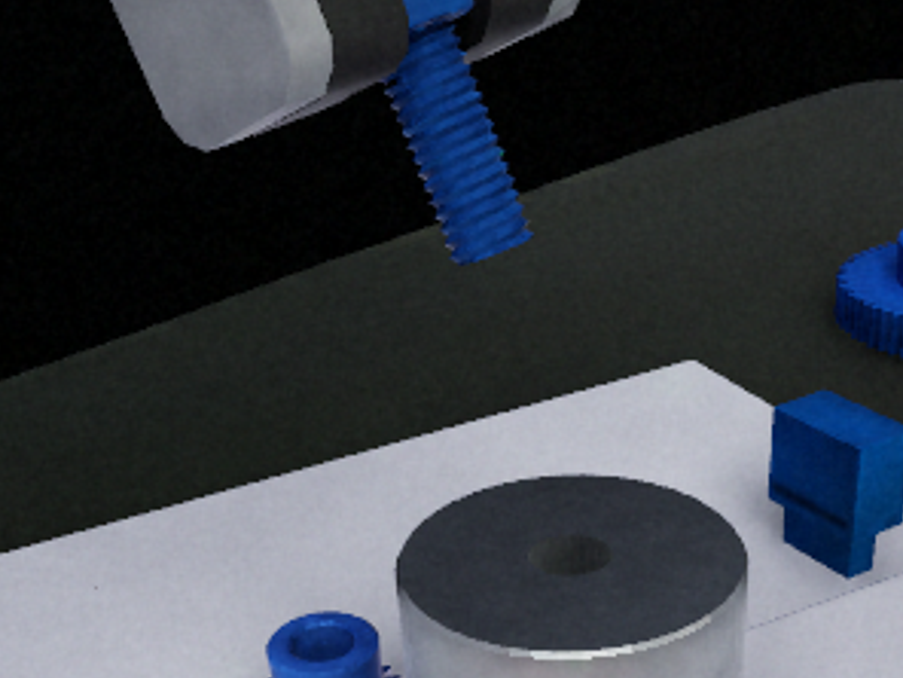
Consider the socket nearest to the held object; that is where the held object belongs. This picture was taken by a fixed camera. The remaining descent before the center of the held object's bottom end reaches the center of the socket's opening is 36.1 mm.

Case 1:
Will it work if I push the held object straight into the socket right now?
Not yet. Tilt the held object's rear end 19° to the right and 13° nearer to the camera, pivoting on its lower end. Move the held object 0.6 cm to the right and 0.5 cm further from the camera. Then push it straight in.
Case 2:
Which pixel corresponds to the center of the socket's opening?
(570, 554)
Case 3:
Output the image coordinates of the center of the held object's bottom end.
(494, 252)
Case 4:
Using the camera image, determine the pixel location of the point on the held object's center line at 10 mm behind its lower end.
(452, 147)
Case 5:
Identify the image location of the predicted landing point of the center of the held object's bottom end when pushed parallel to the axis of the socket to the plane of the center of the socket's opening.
(511, 582)
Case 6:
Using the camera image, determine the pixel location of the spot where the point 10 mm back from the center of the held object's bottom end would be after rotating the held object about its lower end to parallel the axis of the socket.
(488, 143)
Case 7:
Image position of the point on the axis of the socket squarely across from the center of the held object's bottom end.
(561, 230)
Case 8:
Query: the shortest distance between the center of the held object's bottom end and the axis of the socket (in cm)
0.8 cm
